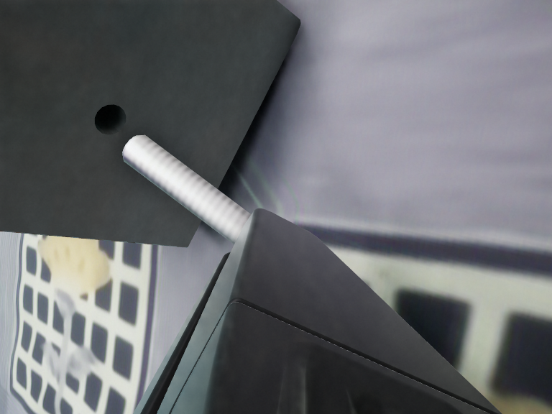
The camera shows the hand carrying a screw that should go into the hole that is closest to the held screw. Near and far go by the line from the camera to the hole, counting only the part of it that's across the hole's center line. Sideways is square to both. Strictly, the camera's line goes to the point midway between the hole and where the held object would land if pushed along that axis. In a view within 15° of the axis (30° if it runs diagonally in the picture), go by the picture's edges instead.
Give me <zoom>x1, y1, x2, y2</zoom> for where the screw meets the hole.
<zoom>0, 20, 270, 290</zoom>
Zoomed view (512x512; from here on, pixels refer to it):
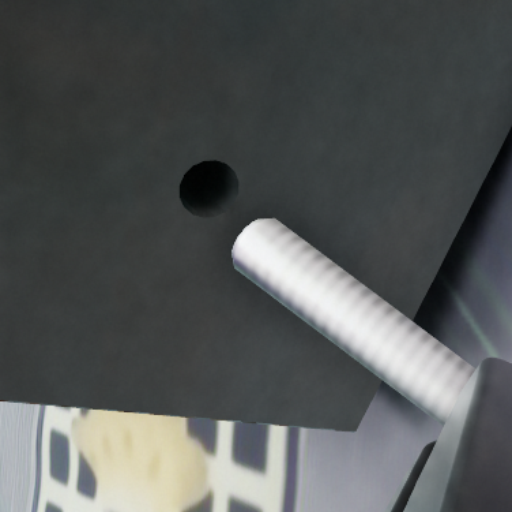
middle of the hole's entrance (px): (209, 189)
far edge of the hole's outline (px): (229, 208)
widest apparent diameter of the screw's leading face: 64 px
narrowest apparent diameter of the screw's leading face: 26 px
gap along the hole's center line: 15.9 mm
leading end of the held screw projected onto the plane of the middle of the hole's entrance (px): (176, 170)
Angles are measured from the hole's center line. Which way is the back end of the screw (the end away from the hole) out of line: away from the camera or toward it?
Away from the camera
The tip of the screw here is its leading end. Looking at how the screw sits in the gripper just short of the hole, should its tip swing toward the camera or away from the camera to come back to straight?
Its tip should swing 32° away from the camera.
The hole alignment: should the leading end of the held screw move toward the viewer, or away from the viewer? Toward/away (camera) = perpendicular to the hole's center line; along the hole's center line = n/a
away
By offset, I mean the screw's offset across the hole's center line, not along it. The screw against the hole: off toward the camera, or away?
toward the camera
